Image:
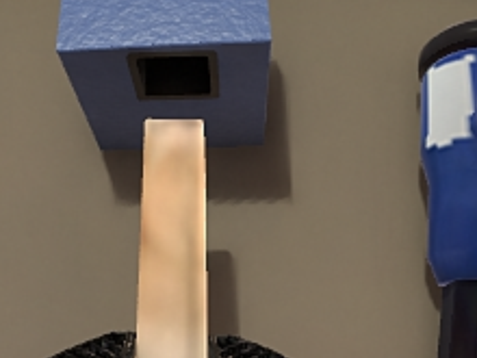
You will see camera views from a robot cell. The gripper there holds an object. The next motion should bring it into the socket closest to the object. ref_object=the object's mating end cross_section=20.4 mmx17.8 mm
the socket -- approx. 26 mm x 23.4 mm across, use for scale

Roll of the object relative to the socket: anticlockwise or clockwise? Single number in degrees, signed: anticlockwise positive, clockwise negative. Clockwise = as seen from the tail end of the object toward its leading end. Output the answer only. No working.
-3

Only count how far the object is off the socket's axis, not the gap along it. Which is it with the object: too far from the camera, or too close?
Too close to the camera, 6.1 mm.

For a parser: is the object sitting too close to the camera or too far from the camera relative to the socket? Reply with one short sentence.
It is too close to the camera.

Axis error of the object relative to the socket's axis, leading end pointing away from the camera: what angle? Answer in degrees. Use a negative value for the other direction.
8

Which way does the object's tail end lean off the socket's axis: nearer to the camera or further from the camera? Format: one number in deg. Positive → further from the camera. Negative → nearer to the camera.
-8

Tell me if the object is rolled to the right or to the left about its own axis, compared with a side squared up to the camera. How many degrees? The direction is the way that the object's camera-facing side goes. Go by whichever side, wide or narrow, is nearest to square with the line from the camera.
left, 2 degrees

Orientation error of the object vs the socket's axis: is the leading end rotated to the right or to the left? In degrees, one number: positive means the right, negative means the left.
1

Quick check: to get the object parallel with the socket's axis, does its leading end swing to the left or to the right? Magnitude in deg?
left, 1 degree

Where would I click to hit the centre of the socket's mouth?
[175, 76]

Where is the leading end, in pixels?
[175, 135]

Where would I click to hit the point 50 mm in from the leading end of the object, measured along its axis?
[172, 288]

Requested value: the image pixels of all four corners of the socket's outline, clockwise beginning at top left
[135, 58], [208, 54], [211, 94], [145, 97]

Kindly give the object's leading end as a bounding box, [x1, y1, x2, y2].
[144, 117, 203, 152]

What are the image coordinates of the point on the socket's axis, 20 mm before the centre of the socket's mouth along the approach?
[175, 130]

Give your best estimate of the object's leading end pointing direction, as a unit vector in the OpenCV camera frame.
[0.05, -0.83, 0.56]

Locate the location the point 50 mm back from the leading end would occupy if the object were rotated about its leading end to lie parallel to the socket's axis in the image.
[173, 295]

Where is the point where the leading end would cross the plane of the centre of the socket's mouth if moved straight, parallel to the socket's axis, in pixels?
[175, 67]
